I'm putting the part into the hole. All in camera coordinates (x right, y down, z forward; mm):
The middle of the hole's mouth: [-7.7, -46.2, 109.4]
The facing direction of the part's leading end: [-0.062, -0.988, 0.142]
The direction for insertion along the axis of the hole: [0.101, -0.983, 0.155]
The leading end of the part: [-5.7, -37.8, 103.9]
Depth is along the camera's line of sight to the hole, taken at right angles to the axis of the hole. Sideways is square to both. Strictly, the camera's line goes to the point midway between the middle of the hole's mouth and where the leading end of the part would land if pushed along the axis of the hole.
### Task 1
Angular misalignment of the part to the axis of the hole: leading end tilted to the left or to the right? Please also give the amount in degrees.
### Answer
9° left

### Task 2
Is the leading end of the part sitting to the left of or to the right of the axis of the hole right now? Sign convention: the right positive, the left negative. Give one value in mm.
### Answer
2

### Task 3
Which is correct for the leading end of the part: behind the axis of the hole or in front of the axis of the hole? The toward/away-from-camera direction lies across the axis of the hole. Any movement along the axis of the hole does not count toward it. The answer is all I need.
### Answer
In front
